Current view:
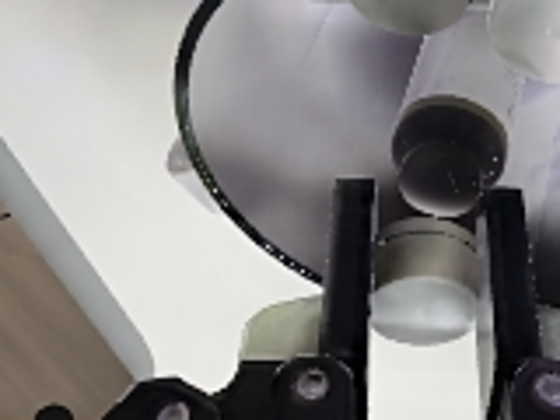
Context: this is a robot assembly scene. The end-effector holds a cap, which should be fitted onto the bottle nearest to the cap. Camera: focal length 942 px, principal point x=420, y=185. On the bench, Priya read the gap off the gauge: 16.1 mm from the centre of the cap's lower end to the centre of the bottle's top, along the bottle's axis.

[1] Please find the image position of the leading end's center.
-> x=422, y=254
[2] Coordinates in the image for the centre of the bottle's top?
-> x=438, y=188
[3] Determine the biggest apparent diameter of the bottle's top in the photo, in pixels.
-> 81 px
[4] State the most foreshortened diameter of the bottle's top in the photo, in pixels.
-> 56 px
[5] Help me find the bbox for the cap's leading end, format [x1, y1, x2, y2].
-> [364, 216, 480, 289]
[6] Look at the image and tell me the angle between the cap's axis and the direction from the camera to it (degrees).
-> 51°
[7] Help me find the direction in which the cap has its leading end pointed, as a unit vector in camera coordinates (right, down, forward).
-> [0.00, -0.73, 0.69]
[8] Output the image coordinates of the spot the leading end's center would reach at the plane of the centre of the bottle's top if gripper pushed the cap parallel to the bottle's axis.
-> x=439, y=193
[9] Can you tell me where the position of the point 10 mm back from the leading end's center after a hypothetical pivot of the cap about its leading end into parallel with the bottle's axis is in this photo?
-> x=411, y=296
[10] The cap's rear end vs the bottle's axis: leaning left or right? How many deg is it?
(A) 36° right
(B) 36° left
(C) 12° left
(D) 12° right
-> D
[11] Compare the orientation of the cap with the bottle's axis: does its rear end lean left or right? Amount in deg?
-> right, 12°
